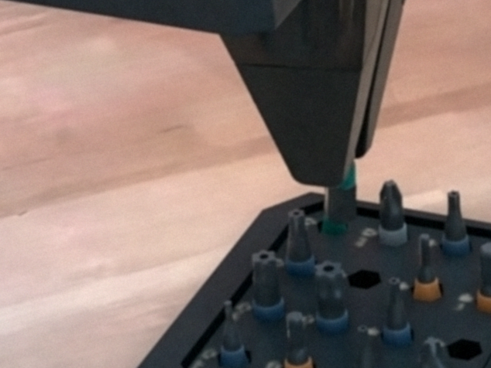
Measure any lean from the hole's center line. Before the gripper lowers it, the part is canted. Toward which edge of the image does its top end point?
Right
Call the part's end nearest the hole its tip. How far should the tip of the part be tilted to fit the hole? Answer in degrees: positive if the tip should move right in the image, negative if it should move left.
+3.7°
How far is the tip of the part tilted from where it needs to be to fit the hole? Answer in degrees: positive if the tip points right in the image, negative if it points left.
-3.7°
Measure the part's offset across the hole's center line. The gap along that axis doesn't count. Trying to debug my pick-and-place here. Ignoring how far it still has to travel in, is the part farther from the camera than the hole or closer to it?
Farther
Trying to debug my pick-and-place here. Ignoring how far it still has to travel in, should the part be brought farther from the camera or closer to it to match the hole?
Closer
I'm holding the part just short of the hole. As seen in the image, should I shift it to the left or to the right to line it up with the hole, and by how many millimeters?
To the right, 4.3 mm
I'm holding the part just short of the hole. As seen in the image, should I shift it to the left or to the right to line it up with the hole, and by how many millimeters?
To the right, 4.3 mm
